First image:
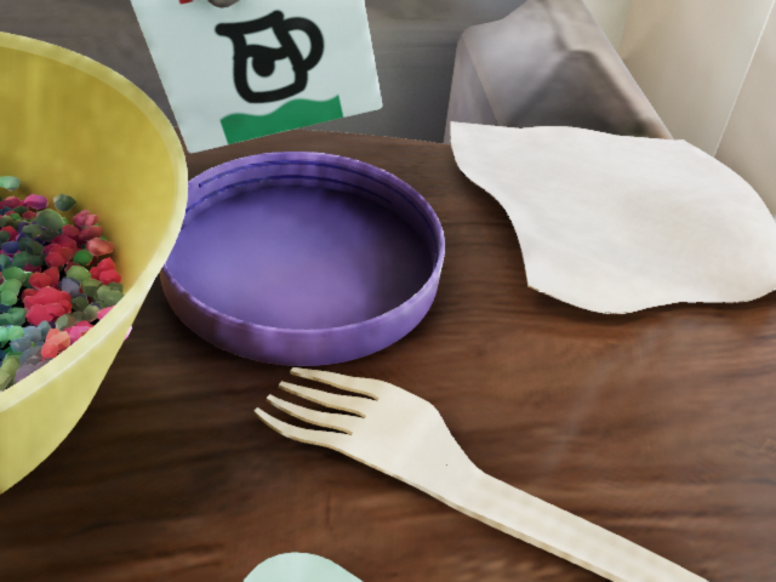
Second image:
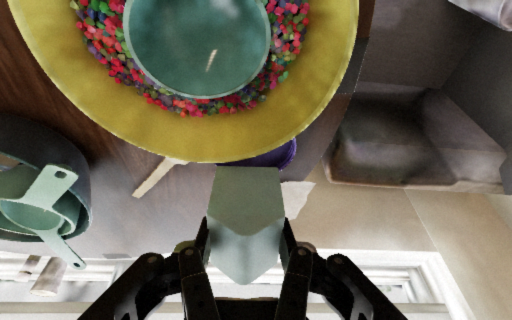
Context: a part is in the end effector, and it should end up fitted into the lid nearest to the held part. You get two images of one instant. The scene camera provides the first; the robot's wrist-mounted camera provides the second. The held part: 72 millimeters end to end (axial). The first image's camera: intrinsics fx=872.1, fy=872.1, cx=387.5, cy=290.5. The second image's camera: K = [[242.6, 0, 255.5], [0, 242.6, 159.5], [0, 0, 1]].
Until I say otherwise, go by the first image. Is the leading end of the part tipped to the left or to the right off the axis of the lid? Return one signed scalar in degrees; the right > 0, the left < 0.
13.3
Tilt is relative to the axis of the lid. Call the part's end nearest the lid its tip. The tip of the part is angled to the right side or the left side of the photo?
It is angled to the right side.
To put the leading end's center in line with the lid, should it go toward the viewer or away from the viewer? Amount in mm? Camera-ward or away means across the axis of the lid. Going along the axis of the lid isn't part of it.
Away, 7.2 mm
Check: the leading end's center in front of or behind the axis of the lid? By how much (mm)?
In front, 7.2 mm
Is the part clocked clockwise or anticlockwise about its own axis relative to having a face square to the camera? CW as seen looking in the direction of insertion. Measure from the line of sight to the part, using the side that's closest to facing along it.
Clockwise
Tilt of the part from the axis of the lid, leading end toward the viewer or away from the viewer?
Away
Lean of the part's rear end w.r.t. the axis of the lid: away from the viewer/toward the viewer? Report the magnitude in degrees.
Toward, 2.6°
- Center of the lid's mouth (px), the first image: [302, 230]
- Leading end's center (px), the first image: [276, 81]
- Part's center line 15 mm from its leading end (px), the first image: [262, 33]
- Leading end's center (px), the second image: [246, 190]
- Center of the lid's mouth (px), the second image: [252, 151]
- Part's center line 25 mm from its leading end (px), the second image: [246, 210]
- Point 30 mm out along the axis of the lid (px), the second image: [252, 172]
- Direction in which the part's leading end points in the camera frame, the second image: [-0.02, -0.54, 0.84]
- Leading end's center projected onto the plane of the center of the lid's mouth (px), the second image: [246, 145]
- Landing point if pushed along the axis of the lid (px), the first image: [277, 244]
